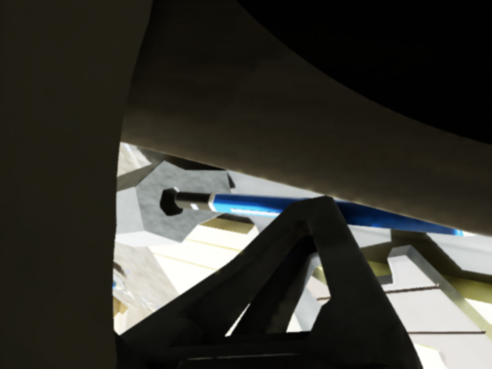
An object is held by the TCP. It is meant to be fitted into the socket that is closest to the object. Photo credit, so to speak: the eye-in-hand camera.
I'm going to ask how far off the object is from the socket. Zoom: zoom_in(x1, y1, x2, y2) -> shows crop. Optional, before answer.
zoom_in(140, 140, 240, 240)
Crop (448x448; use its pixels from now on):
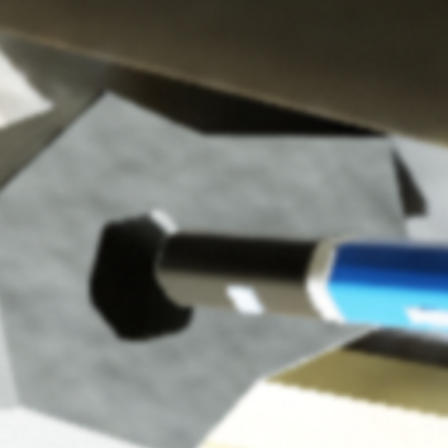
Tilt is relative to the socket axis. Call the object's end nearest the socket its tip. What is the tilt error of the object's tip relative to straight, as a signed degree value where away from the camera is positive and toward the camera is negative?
-6°
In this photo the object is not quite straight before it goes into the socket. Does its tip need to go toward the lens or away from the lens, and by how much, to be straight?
Away from the lens, 6°
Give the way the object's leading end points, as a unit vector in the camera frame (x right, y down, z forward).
[-0.73, -0.03, 0.68]
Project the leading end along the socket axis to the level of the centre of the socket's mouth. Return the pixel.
[131, 274]
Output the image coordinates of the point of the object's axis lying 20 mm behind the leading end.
[316, 275]
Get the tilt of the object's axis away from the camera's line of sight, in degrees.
39
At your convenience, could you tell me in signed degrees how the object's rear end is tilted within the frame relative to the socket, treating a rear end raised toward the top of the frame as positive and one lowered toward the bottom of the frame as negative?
-10°
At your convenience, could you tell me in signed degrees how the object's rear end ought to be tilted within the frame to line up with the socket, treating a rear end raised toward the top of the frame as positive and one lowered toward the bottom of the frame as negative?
+10°
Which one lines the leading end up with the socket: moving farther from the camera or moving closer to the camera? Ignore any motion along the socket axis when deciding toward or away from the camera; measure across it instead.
farther
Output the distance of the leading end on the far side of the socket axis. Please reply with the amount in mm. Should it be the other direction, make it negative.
-1.5
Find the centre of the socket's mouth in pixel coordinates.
[145, 277]
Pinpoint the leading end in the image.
[178, 264]
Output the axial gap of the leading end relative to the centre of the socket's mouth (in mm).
9.2
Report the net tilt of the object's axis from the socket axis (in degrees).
12
